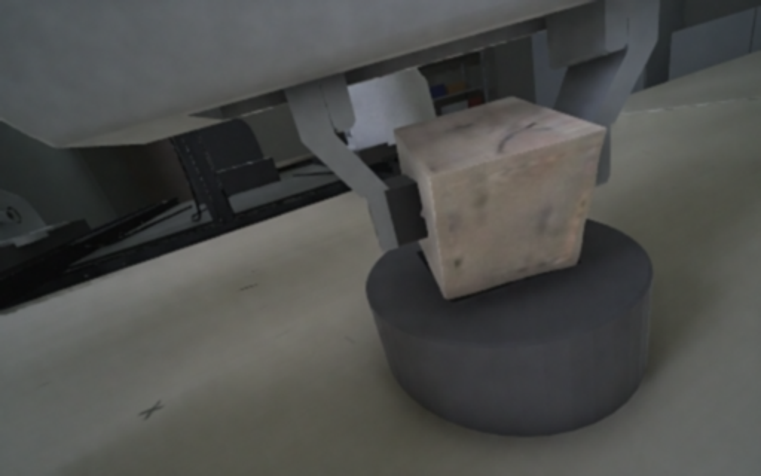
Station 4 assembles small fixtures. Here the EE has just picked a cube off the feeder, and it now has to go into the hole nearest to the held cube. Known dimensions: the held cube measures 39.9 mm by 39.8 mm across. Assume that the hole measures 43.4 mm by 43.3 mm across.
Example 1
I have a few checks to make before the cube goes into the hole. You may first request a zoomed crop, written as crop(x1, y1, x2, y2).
crop(340, 90, 690, 440)
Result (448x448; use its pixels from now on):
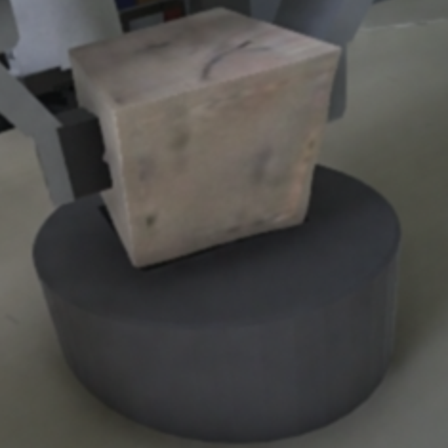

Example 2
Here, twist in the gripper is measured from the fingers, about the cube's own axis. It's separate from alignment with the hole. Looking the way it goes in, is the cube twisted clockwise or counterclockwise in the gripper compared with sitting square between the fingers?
It's twisted clockwise in the gripper.

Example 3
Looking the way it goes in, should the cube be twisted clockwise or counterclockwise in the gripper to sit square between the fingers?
It should be twisted counterclockwise in the gripper.

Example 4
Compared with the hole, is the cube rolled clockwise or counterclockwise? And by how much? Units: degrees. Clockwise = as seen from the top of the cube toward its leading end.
Clockwise, 3°

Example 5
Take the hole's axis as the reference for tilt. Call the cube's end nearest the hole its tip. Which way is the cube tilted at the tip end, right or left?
Left

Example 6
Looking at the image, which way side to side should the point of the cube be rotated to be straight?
Right

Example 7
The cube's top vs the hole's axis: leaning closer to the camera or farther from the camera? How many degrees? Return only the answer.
Closer, 14°

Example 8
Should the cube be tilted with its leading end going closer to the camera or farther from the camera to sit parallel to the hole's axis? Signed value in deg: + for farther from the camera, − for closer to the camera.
-14

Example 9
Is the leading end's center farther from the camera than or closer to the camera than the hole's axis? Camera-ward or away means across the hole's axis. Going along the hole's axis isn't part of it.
Closer

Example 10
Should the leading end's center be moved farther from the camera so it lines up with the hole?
Yes
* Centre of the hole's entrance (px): [185, 212]
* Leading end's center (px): [181, 197]
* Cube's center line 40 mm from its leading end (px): [177, 48]
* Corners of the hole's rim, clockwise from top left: [97, 206], [214, 171], [310, 219], [143, 272]
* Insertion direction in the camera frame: [0.25, 0.90, 0.34]
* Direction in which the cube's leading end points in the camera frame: [0.22, 0.79, 0.58]
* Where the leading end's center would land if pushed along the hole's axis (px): [186, 226]
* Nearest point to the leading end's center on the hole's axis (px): [181, 184]
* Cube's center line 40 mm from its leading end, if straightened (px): [158, 42]
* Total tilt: 15°
